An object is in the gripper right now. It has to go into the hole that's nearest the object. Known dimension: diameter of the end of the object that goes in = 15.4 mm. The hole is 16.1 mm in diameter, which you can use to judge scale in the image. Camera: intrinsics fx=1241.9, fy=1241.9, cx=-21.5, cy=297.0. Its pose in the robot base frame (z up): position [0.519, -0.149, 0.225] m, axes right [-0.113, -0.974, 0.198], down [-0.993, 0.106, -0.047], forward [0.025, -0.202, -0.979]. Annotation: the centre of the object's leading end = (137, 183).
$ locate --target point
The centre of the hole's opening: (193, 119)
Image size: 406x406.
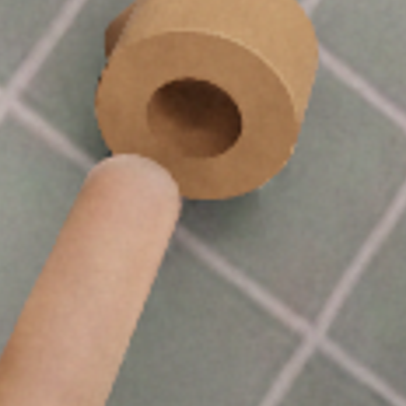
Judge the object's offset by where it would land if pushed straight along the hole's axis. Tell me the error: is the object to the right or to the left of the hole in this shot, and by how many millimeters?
To the left, 4.4 millimeters
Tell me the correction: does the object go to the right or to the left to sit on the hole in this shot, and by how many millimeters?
To the right, 4.4 millimeters
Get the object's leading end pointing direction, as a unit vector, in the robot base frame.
[0.65, -0.54, -0.53]
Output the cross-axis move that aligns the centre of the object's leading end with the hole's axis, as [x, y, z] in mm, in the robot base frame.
[-2.4, -3.7, 0.8]
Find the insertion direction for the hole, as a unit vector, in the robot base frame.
[0.64, -0.53, -0.55]
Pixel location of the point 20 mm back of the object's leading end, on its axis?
(100, 268)
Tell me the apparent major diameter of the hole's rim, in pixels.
98
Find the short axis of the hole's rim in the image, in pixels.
79
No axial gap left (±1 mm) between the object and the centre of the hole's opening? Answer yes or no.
no
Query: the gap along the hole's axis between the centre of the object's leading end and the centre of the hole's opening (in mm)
20.5
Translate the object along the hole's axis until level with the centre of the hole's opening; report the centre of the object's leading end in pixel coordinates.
(169, 108)
